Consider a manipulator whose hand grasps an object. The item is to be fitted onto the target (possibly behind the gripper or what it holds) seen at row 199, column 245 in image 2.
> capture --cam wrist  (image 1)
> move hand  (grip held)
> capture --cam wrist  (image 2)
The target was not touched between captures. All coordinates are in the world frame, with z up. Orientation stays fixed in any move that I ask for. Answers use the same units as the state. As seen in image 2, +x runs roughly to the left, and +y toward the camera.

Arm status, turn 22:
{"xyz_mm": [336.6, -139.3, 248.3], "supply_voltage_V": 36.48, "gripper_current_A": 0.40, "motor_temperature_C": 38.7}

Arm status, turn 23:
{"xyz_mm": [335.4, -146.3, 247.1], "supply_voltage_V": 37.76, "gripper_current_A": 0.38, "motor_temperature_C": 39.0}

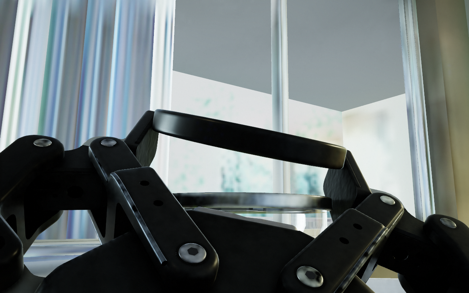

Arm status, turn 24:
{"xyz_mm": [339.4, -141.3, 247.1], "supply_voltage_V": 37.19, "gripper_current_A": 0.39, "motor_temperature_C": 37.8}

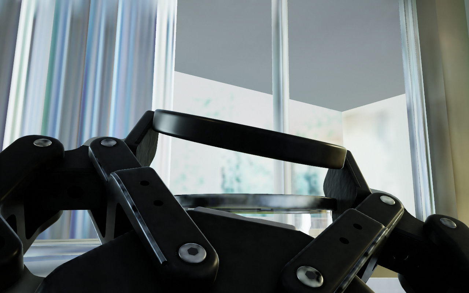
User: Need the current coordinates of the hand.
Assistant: [339.4, -141.3, 247.1]

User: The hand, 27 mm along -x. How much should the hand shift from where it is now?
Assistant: [-27.0, 0.0, 0.0]

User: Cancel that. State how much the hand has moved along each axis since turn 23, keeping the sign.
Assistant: [4.0, 5.0, 0.0]
